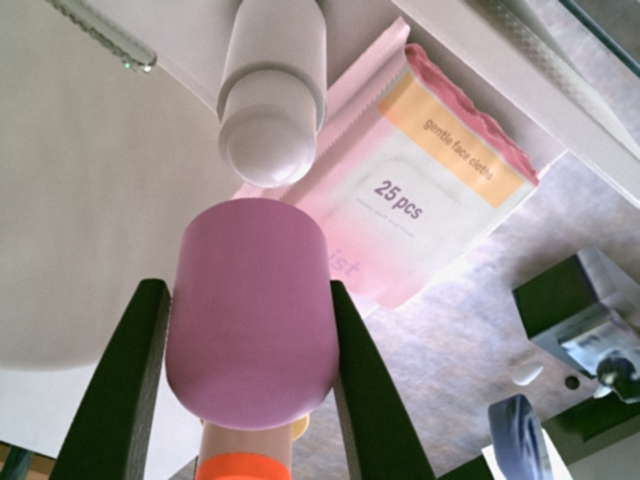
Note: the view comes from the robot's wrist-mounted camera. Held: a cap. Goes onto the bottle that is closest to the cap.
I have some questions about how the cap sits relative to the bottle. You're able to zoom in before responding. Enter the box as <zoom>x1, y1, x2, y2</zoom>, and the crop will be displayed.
<zoom>90, 140, 420, 470</zoom>
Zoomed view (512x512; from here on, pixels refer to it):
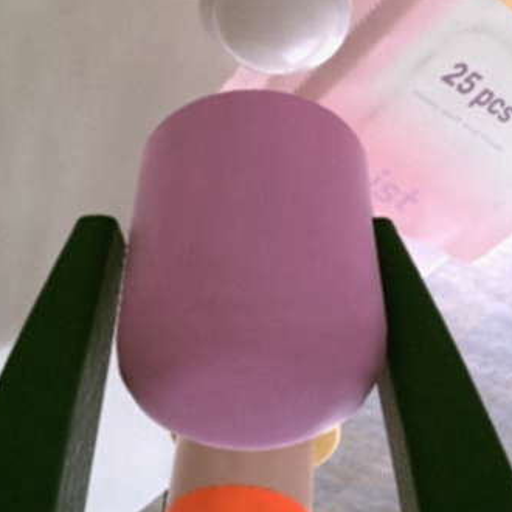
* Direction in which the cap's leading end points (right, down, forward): [-0.07, -0.67, 0.74]

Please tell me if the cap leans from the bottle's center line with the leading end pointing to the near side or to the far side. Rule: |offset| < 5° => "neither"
neither
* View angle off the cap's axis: 43.4°

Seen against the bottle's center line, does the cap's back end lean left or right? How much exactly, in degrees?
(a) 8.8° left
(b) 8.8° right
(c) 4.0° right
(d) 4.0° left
c

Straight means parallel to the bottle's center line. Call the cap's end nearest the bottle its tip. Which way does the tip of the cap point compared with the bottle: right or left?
Left
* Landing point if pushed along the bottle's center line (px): (270, 45)
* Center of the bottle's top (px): (271, 44)
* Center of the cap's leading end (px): (255, 178)
